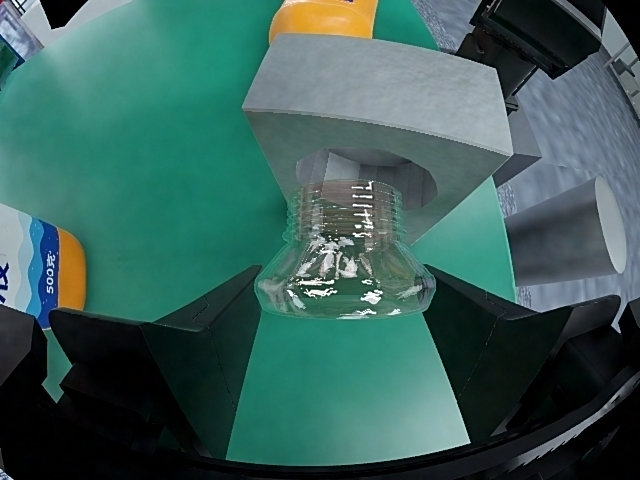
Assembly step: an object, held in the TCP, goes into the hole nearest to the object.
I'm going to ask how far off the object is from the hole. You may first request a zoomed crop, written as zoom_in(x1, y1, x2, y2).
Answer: zoom_in(200, 100, 470, 370)
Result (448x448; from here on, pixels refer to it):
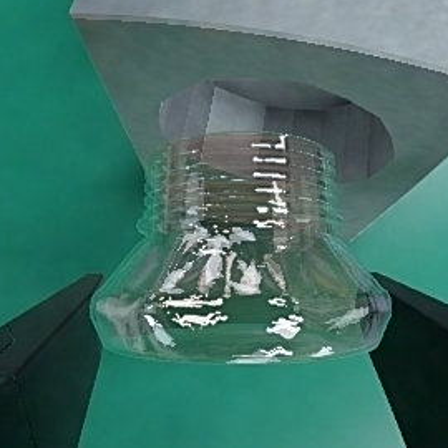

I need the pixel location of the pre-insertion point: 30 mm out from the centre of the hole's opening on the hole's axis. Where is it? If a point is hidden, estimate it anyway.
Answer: [254, 268]

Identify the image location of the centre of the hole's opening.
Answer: [274, 143]

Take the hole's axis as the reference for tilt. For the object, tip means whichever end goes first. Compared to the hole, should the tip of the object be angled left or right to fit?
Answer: Right.

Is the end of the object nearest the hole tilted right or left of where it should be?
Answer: left

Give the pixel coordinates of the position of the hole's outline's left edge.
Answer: [157, 125]

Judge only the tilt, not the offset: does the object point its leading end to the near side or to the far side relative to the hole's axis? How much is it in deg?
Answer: near side, 5°

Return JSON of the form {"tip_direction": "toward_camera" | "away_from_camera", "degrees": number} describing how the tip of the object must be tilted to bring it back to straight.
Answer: {"tip_direction": "away_from_camera", "degrees": 5}

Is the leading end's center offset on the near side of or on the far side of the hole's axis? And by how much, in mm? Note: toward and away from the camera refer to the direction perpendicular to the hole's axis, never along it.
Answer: far side, 1.2 mm

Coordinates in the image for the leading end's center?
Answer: [239, 162]

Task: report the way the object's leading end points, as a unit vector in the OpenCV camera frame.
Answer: [0.00, -0.99, 0.15]

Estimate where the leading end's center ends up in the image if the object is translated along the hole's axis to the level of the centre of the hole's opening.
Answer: [243, 139]

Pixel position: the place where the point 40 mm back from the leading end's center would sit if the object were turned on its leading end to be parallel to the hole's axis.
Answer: [208, 335]
